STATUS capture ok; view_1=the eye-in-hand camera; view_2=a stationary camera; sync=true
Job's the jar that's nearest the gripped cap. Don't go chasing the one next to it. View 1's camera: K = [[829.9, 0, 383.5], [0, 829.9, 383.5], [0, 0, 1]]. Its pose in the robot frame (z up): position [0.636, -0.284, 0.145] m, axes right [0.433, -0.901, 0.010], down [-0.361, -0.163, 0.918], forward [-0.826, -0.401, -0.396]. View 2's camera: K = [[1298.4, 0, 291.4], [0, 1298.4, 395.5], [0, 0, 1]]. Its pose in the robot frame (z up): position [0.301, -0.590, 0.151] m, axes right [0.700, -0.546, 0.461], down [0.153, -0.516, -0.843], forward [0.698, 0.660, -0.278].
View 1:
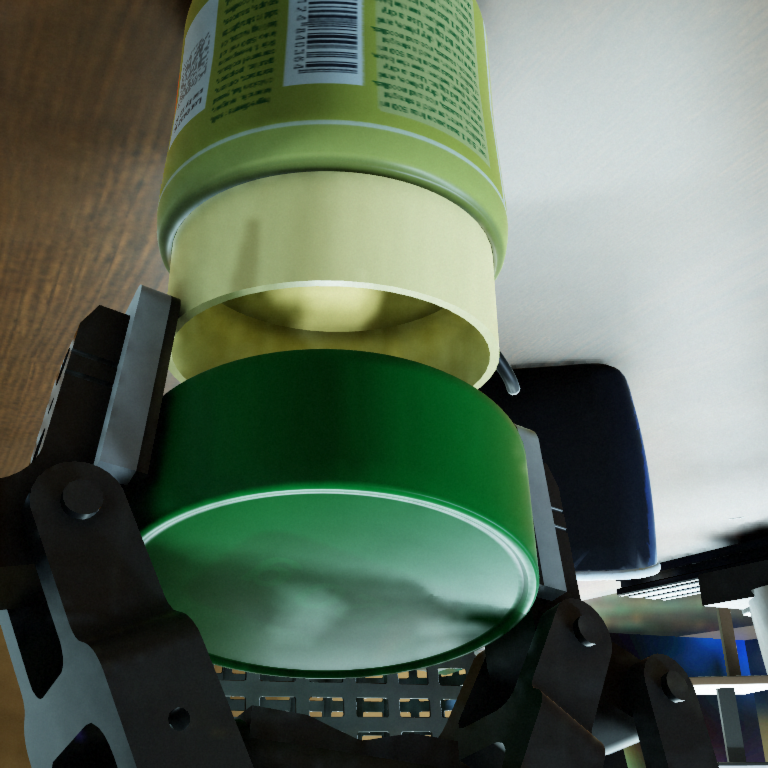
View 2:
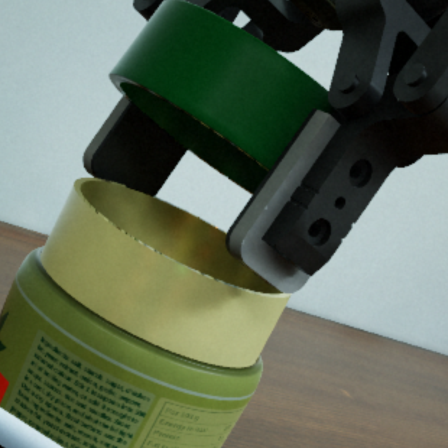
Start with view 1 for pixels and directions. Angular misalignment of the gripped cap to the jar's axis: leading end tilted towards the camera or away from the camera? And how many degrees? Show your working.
If it were straight, the gripped cap would be seen about 73° from end-on
It's seen about 56° from end-on
Its back end leans 73 - 56 = 17° towards the camera, so its leading end points away from the camera
Final answer: Away, 17 deg
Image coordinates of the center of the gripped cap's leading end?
(329, 480)
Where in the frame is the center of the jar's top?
(332, 365)
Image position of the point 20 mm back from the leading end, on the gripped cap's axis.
(326, 585)
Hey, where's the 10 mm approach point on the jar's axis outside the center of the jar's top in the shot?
(331, 415)
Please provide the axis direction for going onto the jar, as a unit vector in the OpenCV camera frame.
[-0.01, -0.92, 0.40]
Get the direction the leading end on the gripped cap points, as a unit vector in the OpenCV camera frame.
[-0.02, -0.76, 0.64]
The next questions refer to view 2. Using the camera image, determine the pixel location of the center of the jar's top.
(185, 236)
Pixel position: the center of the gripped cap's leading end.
(223, 158)
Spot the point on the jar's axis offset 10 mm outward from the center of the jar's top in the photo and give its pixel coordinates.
(202, 201)
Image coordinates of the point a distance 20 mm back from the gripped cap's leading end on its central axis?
(268, 91)
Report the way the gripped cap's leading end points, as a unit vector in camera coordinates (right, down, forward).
[-0.56, 0.83, 0.00]
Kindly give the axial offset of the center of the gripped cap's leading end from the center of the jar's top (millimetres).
22.1 mm
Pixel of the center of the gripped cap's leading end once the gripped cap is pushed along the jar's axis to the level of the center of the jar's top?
(184, 235)
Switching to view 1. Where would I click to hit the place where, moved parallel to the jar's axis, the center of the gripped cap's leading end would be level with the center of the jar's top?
(331, 365)
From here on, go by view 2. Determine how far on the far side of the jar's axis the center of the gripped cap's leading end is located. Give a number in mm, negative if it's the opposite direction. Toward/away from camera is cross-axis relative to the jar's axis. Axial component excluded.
-0.3
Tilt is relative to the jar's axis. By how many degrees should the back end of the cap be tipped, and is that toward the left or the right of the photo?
8°, toward the left.
